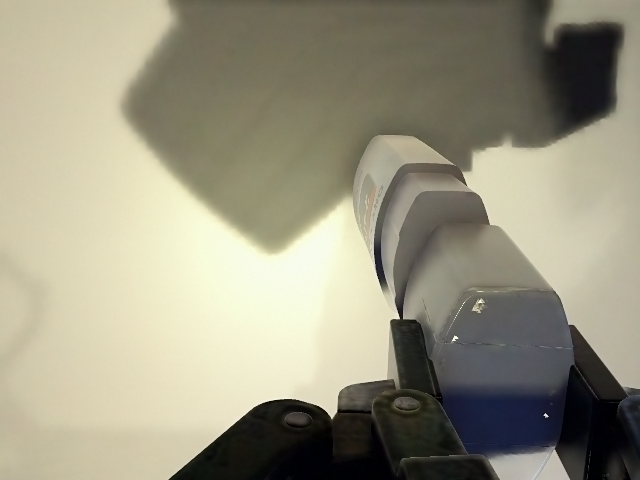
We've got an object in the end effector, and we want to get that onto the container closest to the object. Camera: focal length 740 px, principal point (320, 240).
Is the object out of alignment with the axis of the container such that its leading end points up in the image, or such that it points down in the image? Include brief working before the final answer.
Leading end at (460, 308)
30 mm back along its center line: (484, 362)
If it were straight, that would be at (491, 356)
The difference has a component of 6.7 px down in the image
At about 4.26 px/mm, that's 6.7 / 4.26 = 1.6 mm
Its rear end leans asin(1.6 / 30) = 3° that way, so its leading end points up in the image
=> up
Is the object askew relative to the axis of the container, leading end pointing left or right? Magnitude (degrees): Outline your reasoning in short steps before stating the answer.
Leading end at (460, 308)
30 mm back along its center line: (484, 362)
If it were straight, that would be at (491, 356)
The difference has a component of 7.1 px left
At about 4.56 px/mm, that's 7.1 / 4.56 = 1.6 mm
Its rear end leans asin(1.6 / 30) = 3° that way, so its leading end points right
=> right, 3°
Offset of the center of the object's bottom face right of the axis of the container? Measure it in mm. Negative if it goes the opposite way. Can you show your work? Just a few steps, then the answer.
Leading end at (460, 308), container at (442, 268)
Gap along the axis ≈ 1.9 mm
Pushed straight on, it lands at (459, 305)
Its miss has a component of 18.3 px right
Scale that way ≈ 3.87 px/mm
Offset = 18.3 / 3.87 = 4.7 mm
=> +4.7
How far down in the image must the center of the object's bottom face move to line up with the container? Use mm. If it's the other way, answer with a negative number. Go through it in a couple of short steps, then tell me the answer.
Leading end at (460, 308), container at (442, 268)
Gap along the axis ≈ 1.9 mm
Pushed straight on, it lands at (459, 305)
Its miss has a component of 37.7 px down in the image
Scale that way ≈ 3.7 px/mm
Offset = 37.7 / 3.7 = 10.2 mm
=> -10.2
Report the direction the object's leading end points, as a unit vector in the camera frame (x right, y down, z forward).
[0.01, -0.31, 0.95]
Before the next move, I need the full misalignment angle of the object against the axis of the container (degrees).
4°
